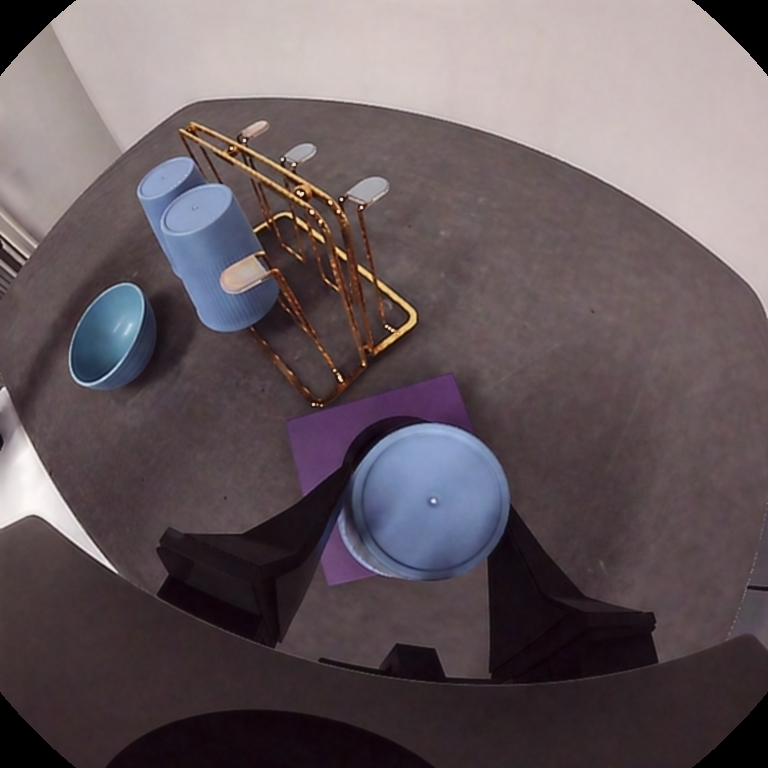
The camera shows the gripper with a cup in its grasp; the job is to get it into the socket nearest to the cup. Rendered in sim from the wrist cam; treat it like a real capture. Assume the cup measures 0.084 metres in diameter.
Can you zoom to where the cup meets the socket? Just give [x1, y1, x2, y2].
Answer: [240, 320, 580, 660]
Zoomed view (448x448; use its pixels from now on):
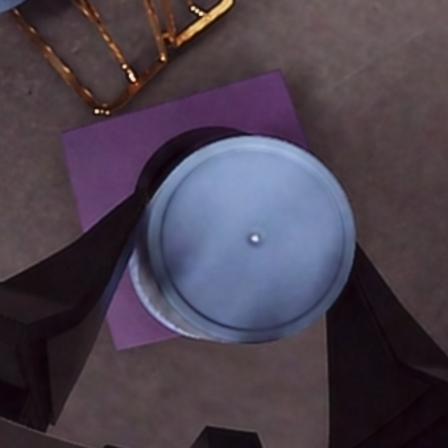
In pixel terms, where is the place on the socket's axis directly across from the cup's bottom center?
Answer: x=215, y=204
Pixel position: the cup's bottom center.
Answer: x=214, y=256
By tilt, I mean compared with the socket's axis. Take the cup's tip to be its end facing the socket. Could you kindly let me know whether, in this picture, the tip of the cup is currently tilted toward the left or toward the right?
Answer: The tip is tilted toward the left.
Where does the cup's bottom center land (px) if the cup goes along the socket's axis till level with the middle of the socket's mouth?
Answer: x=214, y=255
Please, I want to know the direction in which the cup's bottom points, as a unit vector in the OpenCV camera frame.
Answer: [-0.04, 0.41, 0.91]
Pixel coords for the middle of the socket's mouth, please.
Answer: x=215, y=205
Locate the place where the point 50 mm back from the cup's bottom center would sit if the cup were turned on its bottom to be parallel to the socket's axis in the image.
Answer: x=217, y=260
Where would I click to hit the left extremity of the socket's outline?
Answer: x=133, y=205
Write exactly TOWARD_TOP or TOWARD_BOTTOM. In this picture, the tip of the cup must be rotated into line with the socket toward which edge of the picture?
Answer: TOWARD_TOP
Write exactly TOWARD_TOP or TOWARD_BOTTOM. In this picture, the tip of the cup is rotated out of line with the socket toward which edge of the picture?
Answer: TOWARD_BOTTOM
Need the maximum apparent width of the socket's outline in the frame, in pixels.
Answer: 164 px
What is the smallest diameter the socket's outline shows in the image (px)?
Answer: 160 px
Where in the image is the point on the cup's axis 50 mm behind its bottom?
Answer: x=227, y=250
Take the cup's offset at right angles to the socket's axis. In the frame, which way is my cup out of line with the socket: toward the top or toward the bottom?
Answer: bottom
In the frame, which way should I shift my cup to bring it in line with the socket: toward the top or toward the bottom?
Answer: top
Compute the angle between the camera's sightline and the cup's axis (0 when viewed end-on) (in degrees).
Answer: 6 degrees
